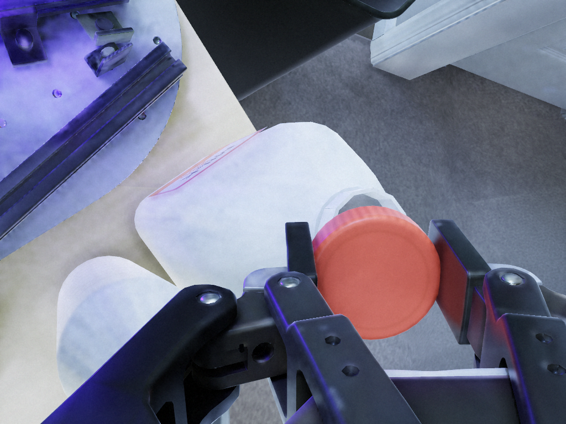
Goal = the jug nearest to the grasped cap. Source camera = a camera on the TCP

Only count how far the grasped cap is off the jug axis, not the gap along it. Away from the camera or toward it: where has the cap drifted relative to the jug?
Toward it
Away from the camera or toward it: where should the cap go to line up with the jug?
Away from it
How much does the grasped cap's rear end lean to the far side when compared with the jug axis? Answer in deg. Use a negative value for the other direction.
-21
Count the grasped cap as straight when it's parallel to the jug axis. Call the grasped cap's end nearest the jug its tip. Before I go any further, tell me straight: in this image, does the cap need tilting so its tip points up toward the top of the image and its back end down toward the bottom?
No
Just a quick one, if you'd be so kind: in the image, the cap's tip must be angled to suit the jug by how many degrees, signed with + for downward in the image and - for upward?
+19°
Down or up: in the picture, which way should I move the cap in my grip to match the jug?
up
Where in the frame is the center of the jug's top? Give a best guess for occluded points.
(370, 234)
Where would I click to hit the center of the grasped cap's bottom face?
(368, 265)
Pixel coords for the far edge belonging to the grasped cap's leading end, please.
(428, 277)
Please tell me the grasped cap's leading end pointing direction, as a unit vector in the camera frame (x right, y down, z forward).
[-0.01, -0.27, 0.96]
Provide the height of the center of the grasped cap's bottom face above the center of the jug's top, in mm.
21
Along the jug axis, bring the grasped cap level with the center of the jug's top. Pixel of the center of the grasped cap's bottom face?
(335, 260)
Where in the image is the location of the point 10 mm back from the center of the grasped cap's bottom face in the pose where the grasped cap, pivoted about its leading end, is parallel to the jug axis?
(386, 267)
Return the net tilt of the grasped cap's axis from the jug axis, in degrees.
28
